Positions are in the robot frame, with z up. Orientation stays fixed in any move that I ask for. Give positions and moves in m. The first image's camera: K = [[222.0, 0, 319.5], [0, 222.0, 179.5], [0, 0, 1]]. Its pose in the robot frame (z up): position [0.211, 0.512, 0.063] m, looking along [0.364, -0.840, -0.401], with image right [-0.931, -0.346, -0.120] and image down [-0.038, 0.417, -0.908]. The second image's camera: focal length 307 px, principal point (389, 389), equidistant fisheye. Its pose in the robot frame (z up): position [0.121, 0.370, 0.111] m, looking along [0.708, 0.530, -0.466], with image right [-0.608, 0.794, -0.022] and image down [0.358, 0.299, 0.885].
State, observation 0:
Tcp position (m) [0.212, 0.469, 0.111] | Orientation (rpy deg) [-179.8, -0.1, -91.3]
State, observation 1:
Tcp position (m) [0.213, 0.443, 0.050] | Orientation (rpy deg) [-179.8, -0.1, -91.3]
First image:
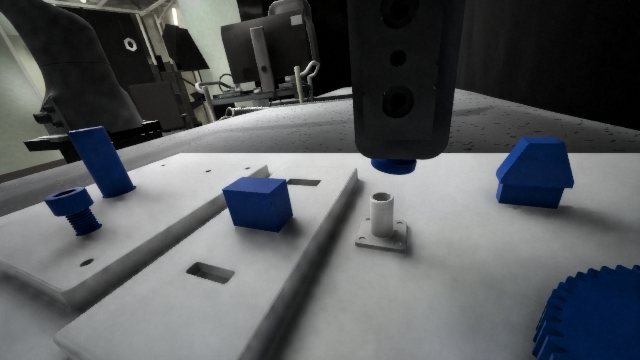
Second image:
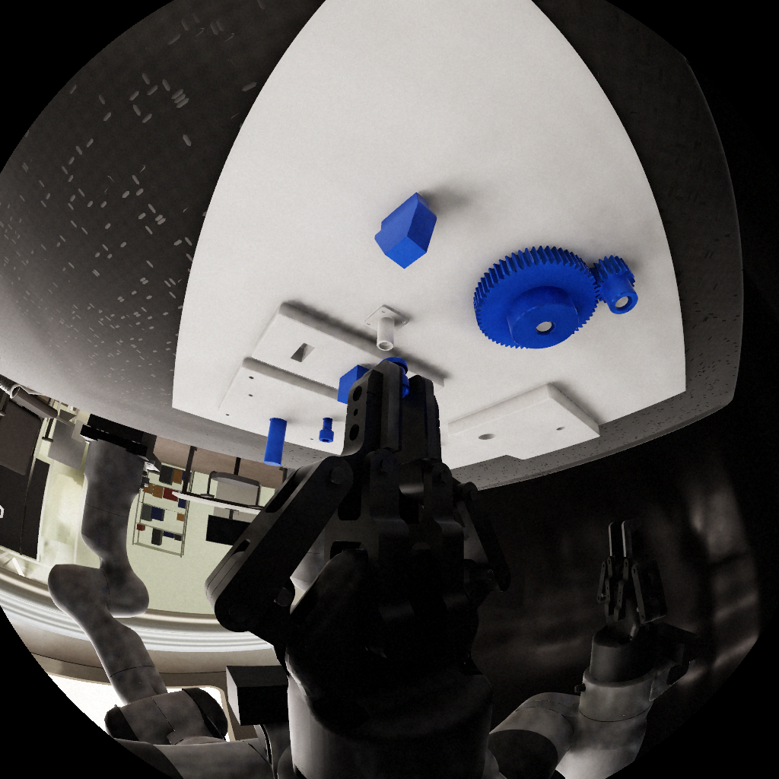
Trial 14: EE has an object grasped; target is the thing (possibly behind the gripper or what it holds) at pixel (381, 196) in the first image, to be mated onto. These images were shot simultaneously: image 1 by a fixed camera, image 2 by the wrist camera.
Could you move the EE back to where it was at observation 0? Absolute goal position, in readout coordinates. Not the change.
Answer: [0.212, 0.469, 0.111]
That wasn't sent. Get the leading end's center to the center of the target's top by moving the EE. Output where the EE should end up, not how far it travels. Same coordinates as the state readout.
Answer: [0.217, 0.441, 0.038]
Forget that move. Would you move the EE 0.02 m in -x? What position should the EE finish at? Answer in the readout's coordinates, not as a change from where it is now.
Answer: [0.193, 0.443, 0.050]
